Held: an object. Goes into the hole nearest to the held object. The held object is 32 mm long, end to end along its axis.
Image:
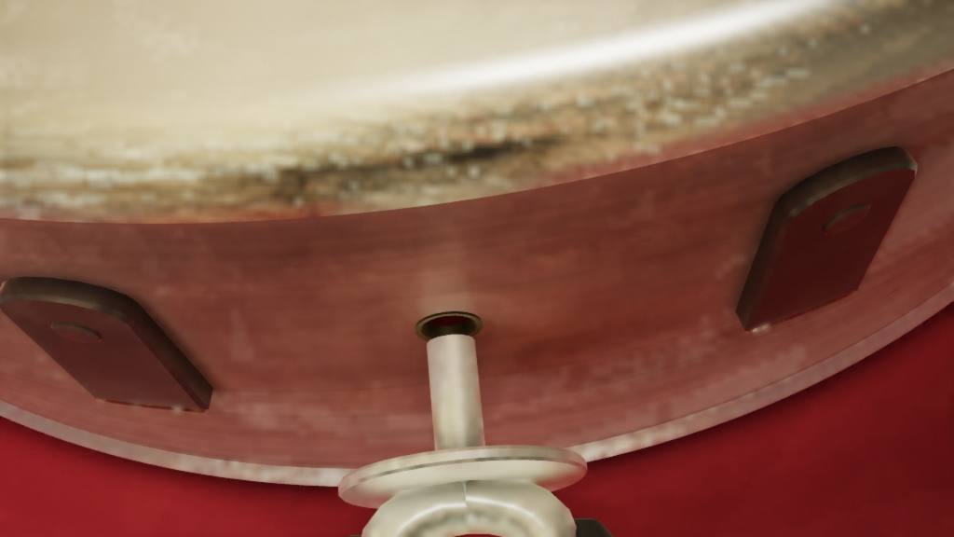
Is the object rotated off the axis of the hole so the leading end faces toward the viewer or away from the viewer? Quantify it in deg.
toward, 5 degrees
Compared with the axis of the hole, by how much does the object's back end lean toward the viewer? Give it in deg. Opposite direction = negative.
-5
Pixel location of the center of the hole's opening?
[448, 329]
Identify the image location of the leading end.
[450, 342]
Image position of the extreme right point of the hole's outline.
[476, 326]
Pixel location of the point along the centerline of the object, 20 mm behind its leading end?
[466, 518]
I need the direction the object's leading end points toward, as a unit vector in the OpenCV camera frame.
[-0.10, -0.92, 0.38]
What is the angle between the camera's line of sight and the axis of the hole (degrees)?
66 degrees
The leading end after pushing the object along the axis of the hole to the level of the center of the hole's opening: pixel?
[449, 329]
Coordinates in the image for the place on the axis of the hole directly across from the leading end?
[450, 341]
